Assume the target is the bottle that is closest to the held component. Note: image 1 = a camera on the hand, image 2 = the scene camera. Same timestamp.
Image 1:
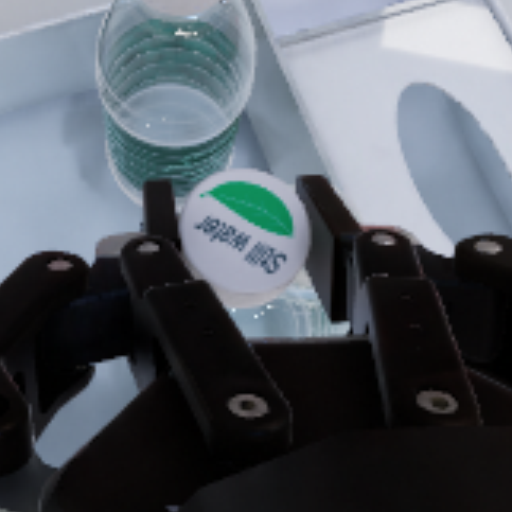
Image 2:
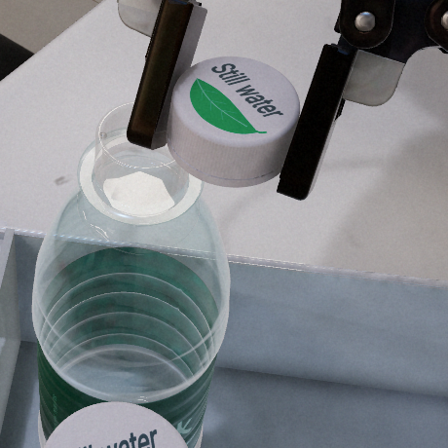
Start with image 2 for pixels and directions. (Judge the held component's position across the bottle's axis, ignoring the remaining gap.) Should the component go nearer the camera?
No
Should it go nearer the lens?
No
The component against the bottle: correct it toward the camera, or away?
away
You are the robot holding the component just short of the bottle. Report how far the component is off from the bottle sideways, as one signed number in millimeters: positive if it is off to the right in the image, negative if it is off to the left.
+22 mm
